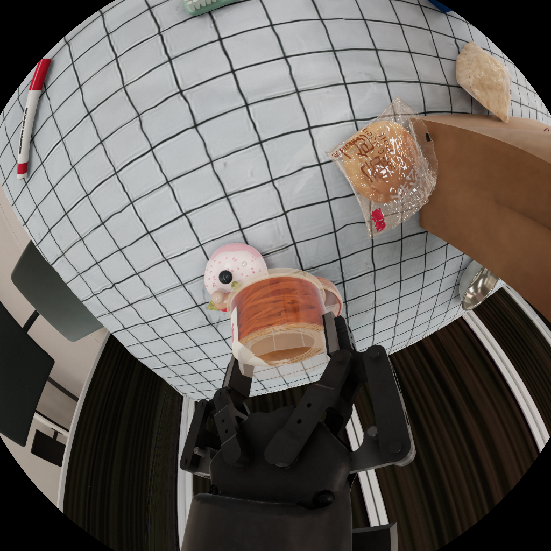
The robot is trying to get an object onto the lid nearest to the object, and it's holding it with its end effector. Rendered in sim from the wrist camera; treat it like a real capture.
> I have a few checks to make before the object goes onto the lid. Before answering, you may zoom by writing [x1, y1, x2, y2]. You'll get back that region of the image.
[160, 140, 460, 440]
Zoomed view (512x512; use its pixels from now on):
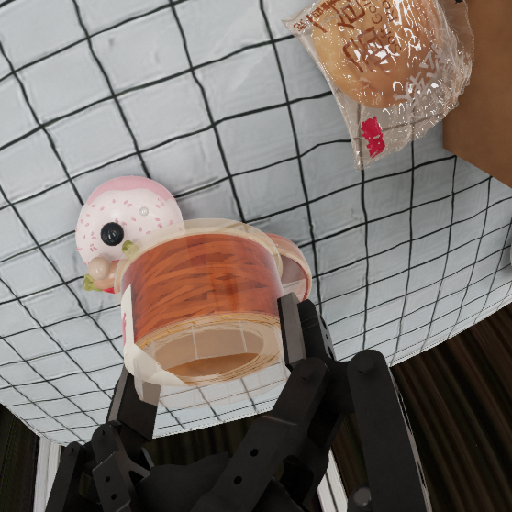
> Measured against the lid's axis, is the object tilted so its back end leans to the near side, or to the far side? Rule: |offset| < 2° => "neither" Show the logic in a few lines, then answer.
If it were straight, the object would be seen about 43° from end-on
It's seen about 54° from end-on
Its back end leans 54 - 43 = 11° to the far side, so its leading end points to the near side
Answer: Far side
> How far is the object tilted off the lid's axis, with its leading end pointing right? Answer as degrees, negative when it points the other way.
2
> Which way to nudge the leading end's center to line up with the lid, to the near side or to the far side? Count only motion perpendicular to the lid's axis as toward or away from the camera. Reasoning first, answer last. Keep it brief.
Leading end at (197, 275), lid at (253, 298)
Gap along the axis ≈ 10.7 mm
Pushed straight on, it lands at (195, 261)
Its miss has a component of 50.4 px to the near side
Scale that way ≈ 1.27 px/mm
Offset = 50.4 / 1.27 = 39.7 mm
Answer: Far side
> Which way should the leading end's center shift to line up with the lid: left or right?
Right
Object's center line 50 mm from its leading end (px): (213, 367)
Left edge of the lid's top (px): (193, 314)
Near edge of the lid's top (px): (244, 252)
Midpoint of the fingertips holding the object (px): (212, 340)
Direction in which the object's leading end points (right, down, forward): [-0.13, -0.73, 0.67]
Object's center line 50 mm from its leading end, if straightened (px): (212, 356)
